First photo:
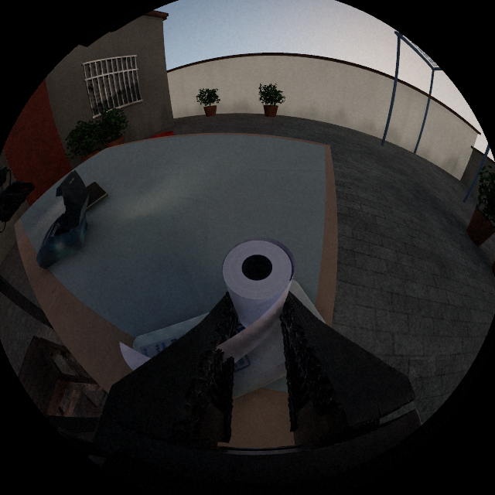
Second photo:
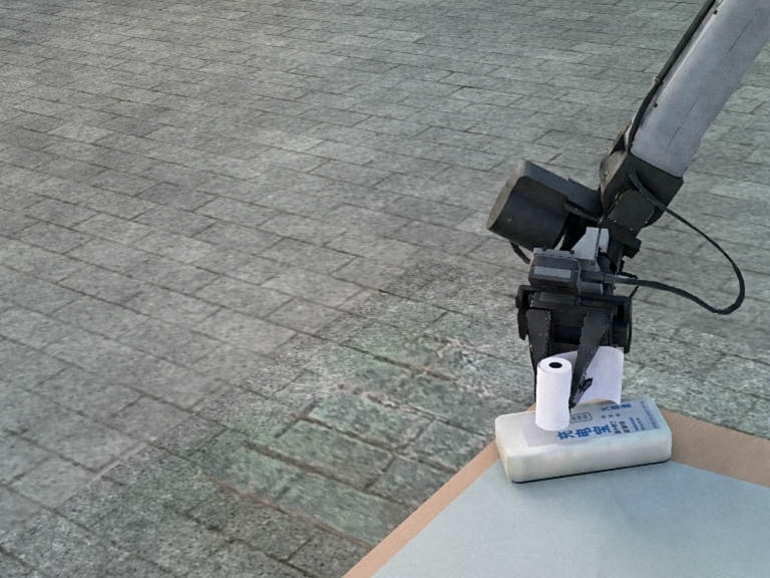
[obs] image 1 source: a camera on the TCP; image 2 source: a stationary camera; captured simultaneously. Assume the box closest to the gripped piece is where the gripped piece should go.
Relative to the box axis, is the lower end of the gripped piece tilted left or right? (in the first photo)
Right

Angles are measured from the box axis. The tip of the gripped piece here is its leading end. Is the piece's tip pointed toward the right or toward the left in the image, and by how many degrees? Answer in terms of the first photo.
Toward the right, 3°

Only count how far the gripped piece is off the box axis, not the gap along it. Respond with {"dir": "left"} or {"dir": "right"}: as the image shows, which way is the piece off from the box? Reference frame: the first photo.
{"dir": "right"}

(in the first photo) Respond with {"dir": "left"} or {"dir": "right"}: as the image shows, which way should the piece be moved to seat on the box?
{"dir": "left"}

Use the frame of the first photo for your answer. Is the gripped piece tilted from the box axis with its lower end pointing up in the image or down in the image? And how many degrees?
Up, 3°

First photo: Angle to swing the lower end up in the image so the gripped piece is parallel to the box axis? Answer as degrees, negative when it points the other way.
-3

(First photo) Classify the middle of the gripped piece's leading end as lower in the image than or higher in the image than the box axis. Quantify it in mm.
Higher, 3 mm
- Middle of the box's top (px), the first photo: (228, 349)
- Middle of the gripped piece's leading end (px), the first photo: (233, 341)
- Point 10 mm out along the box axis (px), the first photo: (226, 347)
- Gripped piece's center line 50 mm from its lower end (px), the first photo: (215, 320)
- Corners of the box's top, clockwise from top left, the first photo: (131, 337), (293, 276), (337, 340), (151, 418)
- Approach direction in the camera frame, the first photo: [0.02, 0.66, 0.75]
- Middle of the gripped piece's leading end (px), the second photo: (575, 412)
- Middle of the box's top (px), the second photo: (581, 424)
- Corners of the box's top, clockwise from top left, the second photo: (494, 415), (649, 393), (672, 433), (509, 457)
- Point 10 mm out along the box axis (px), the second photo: (581, 414)
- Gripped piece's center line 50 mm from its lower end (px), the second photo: (577, 362)
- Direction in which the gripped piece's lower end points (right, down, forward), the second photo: [0.03, 0.90, 0.44]
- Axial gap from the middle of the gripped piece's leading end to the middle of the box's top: 14 mm
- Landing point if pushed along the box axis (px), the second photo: (575, 425)
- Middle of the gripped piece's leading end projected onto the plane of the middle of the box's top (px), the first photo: (235, 345)

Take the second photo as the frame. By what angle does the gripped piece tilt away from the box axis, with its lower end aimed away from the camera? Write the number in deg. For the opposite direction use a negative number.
-2
